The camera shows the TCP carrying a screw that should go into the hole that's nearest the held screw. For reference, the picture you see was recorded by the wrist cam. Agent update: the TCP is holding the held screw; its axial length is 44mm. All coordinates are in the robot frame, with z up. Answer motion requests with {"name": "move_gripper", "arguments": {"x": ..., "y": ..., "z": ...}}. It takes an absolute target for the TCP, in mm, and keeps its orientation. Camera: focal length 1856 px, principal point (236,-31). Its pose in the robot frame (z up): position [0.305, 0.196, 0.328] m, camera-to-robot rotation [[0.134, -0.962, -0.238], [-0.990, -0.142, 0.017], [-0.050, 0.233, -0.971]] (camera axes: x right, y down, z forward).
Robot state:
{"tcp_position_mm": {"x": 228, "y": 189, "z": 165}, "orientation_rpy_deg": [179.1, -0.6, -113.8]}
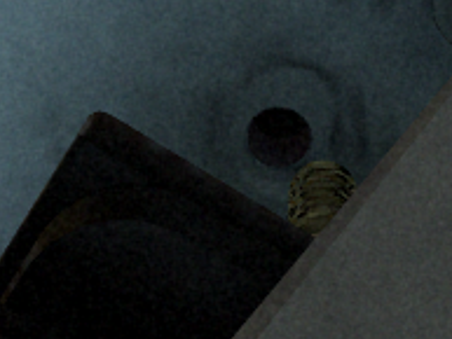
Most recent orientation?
[179.1, -0.6, -113.8]
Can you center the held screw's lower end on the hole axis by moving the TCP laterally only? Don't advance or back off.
{"name": "move_gripper", "arguments": {"x": 223, "y": 195, "z": 165}}
